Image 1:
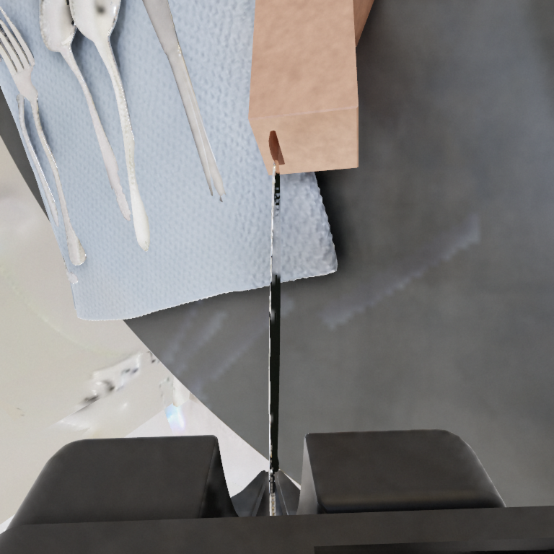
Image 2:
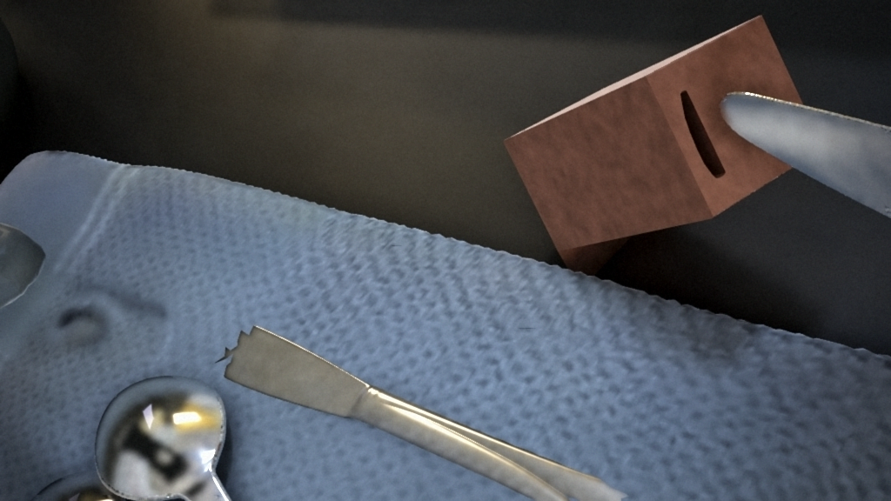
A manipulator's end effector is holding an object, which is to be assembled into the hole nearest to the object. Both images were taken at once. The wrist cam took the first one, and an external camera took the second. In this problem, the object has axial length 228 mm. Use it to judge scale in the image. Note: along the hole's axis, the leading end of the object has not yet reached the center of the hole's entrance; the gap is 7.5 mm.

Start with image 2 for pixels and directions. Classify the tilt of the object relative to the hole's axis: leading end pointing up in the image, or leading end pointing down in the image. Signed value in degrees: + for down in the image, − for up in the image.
-31
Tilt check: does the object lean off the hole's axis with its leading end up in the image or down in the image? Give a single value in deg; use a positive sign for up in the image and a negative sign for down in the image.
31
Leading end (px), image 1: (276, 159)
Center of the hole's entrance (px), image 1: (275, 149)
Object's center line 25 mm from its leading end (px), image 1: (274, 236)
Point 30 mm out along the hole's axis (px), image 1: (272, 227)
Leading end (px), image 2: (720, 105)
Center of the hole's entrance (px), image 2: (699, 135)
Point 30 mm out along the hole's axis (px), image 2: (810, 98)
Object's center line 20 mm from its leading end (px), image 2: (800, 139)
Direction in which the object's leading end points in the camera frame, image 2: [-0.49, -0.40, 0.77]
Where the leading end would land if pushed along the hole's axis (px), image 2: (695, 114)
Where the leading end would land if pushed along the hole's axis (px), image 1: (276, 141)
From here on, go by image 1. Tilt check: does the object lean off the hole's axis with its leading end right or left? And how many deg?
1° left
